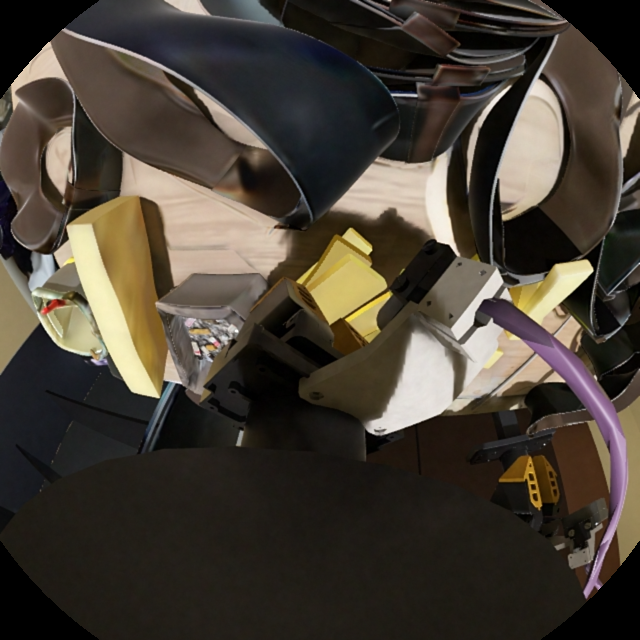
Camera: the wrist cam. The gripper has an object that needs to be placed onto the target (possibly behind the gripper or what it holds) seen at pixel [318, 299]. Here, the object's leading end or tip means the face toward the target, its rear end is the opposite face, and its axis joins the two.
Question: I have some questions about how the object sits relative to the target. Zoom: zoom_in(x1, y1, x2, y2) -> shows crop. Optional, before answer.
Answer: zoom_in(220, 200, 420, 400)
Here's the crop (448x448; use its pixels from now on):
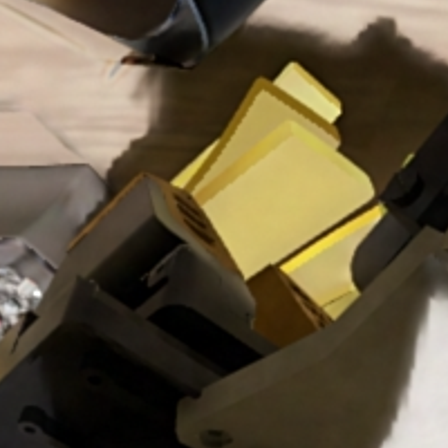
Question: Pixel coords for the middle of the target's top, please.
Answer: (219, 222)
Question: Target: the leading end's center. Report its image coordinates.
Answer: (218, 231)
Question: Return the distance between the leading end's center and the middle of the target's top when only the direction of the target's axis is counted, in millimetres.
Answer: 8.4 mm
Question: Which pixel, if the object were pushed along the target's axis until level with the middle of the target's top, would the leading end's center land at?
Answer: (221, 216)
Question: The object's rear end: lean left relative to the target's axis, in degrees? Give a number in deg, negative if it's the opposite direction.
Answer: 0
